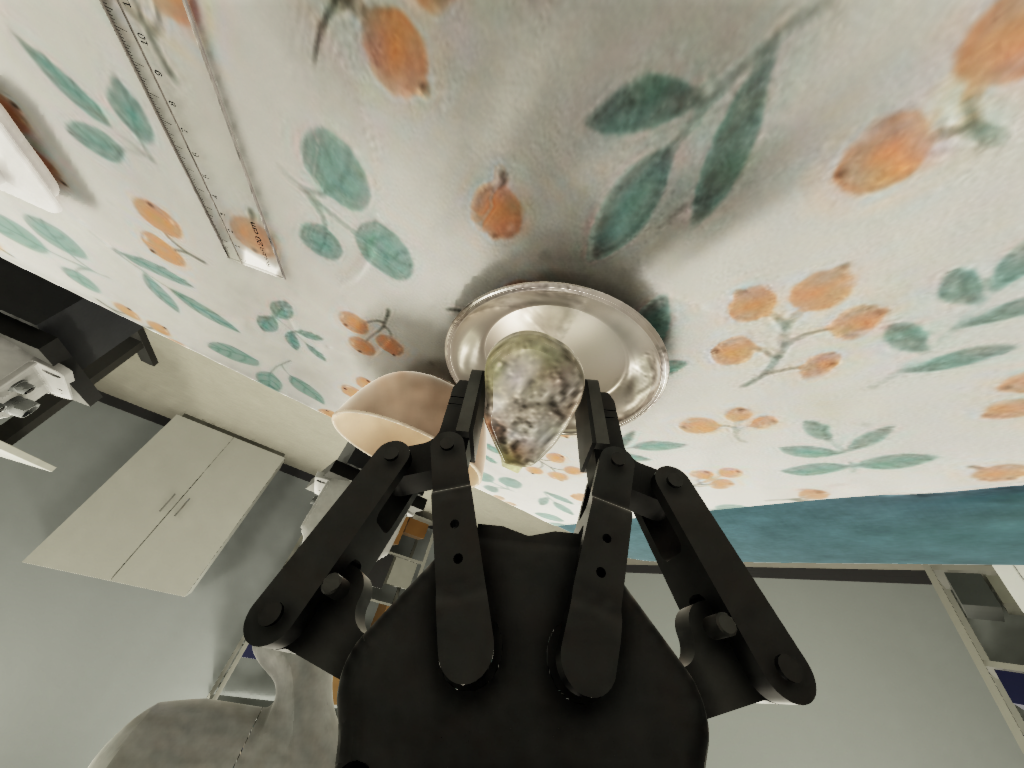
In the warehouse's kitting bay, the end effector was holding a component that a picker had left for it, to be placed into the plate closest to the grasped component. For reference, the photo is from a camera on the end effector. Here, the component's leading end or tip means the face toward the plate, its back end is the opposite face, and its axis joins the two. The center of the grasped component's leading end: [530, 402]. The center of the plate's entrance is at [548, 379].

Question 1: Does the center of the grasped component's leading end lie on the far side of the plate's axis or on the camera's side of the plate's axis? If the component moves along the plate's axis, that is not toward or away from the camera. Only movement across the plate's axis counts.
camera's side
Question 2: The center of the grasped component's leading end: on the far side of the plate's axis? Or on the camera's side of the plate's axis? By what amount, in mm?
camera's side, 29.1 mm
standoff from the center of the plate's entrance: 41.5 mm
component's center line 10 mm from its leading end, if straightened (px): [527, 418]
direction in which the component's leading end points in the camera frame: [0.06, -0.61, 0.79]
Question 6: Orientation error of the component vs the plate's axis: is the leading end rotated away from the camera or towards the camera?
away
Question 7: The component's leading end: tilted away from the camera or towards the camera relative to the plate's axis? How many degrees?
away, 14°
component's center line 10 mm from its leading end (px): [530, 416]
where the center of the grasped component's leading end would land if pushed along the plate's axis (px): [542, 345]
